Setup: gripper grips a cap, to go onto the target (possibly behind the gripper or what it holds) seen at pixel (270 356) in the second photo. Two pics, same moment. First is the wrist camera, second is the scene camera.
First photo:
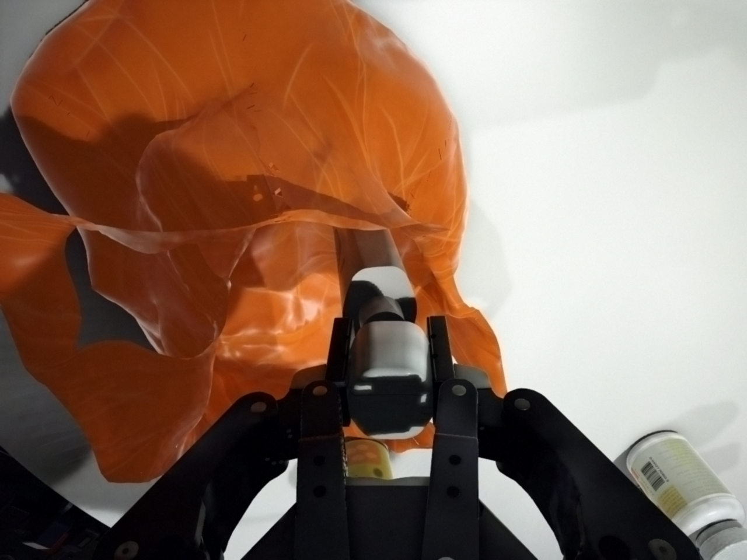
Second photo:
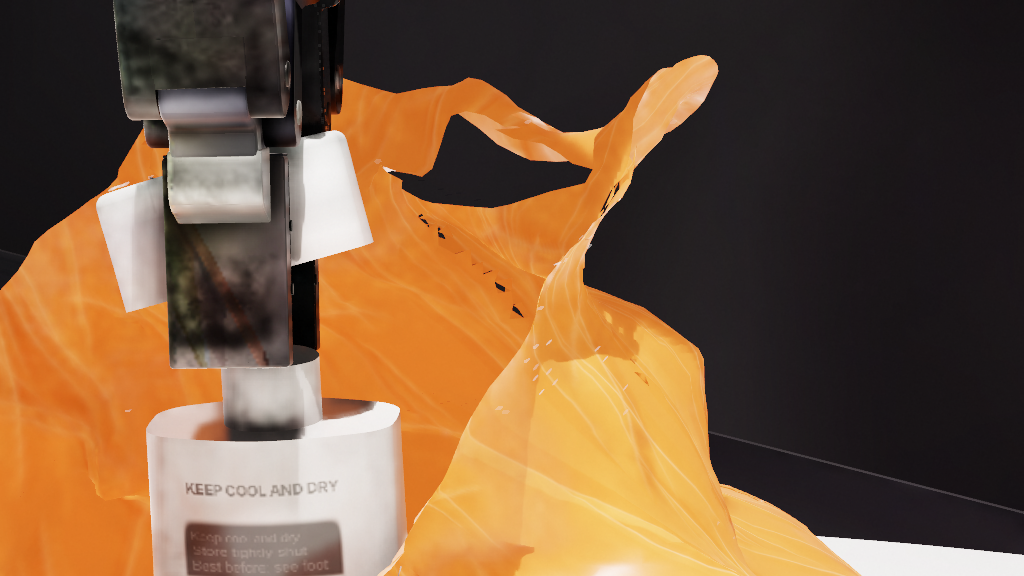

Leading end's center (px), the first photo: (390, 359)
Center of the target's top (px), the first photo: (384, 330)
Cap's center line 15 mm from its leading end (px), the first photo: (391, 394)
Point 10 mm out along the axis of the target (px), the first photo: (388, 346)
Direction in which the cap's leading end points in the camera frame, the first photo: [0.02, -0.71, 0.70]
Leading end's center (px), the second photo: (250, 277)
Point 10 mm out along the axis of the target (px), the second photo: (266, 301)
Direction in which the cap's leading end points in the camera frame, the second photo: [0.27, 0.96, 0.04]
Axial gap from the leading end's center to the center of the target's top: 14.6 mm
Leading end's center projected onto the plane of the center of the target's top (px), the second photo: (255, 356)
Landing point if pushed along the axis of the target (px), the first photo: (385, 335)
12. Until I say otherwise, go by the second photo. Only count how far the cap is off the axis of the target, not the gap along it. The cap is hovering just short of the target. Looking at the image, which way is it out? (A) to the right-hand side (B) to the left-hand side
B
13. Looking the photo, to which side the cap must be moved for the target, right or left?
Right
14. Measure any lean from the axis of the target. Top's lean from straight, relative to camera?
11° away from the camera.
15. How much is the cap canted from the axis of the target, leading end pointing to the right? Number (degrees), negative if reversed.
12
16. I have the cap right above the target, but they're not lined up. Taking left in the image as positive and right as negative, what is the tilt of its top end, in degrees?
12°
